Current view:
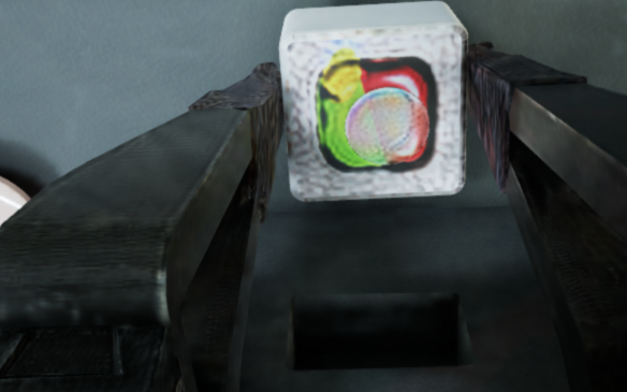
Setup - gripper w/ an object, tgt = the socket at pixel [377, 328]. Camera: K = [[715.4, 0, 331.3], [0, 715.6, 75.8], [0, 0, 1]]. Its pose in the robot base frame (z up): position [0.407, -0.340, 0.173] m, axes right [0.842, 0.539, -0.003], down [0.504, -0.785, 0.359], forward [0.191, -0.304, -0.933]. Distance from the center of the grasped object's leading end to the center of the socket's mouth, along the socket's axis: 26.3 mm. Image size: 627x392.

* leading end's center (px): (375, 179)
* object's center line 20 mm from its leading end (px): (372, 96)
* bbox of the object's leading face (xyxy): [293, 156, 463, 205]
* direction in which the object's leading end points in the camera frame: [0.04, 0.95, 0.31]
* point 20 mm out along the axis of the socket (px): (376, 249)
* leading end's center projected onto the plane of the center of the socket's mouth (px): (376, 275)
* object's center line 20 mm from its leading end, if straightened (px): (374, 97)
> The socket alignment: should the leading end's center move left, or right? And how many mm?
0.1 mm right
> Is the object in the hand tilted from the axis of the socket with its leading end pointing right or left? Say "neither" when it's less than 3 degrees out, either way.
neither
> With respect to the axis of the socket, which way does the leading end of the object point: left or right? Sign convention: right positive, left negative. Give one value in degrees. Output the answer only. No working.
+1
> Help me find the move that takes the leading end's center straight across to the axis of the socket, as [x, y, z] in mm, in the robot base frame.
[-0.7, -0.5, 18.2]
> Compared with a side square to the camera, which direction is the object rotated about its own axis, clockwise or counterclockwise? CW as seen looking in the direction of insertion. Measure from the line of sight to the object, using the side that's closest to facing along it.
counterclockwise
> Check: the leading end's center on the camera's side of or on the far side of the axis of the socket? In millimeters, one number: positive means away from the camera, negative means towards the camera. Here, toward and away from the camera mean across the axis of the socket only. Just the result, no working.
+18.2
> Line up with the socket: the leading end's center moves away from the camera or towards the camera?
towards
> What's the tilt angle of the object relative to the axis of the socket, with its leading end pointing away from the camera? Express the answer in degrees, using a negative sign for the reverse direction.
-3
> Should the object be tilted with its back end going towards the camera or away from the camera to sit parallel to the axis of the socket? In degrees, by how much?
3 degrees towards
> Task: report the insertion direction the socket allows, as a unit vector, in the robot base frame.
[0.57, -0.82, 0.00]
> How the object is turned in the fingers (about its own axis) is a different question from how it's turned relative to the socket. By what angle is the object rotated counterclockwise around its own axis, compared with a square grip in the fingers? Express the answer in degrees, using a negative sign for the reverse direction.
+1
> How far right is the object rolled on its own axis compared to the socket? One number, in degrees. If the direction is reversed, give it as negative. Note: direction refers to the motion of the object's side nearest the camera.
+1
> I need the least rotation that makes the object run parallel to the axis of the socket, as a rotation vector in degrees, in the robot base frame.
[2, 2, -1]
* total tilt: 3 degrees
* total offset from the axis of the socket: 18.2 mm
